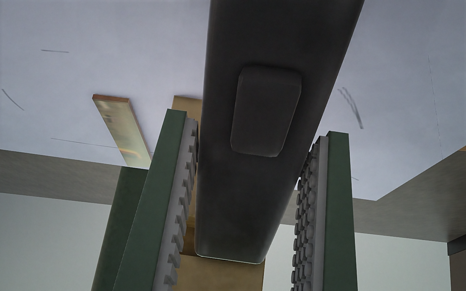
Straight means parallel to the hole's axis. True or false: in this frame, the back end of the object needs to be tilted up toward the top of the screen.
False

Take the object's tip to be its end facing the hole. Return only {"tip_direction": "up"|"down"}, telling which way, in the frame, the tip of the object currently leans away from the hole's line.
{"tip_direction": "down"}

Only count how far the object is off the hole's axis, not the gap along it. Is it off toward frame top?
No

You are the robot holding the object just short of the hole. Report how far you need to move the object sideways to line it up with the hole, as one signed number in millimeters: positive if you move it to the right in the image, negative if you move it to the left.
-12 mm

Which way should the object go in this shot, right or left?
It should go left.

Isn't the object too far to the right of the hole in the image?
Yes
